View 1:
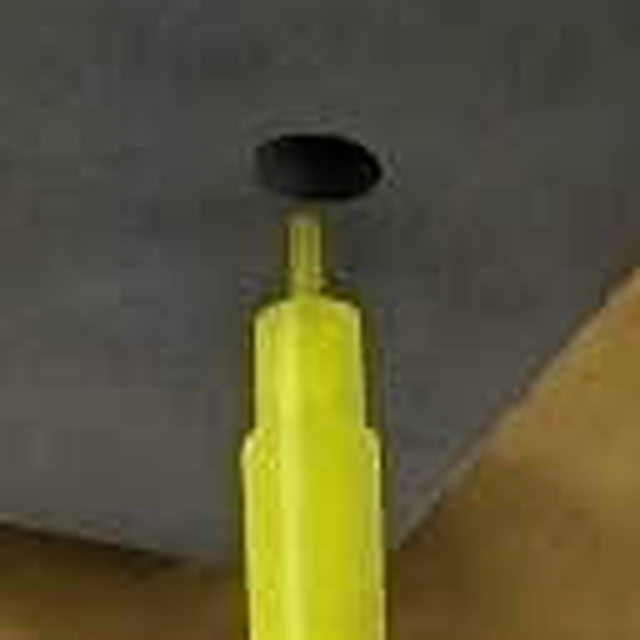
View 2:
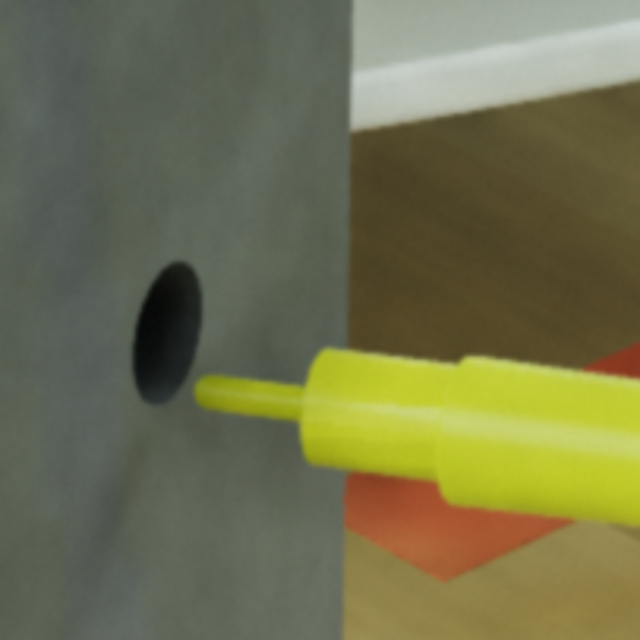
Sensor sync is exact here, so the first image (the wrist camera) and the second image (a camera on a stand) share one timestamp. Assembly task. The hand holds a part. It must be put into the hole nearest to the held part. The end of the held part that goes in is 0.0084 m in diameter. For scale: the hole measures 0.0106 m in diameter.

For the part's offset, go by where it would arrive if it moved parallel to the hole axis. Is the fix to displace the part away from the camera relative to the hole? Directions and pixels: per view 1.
No

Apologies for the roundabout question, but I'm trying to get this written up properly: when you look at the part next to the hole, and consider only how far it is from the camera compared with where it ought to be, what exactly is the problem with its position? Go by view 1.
It's too far from the camera

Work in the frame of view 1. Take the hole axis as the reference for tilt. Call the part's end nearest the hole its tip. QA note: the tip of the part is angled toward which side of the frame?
Left

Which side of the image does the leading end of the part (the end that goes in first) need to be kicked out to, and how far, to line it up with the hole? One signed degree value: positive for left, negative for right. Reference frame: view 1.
-8°
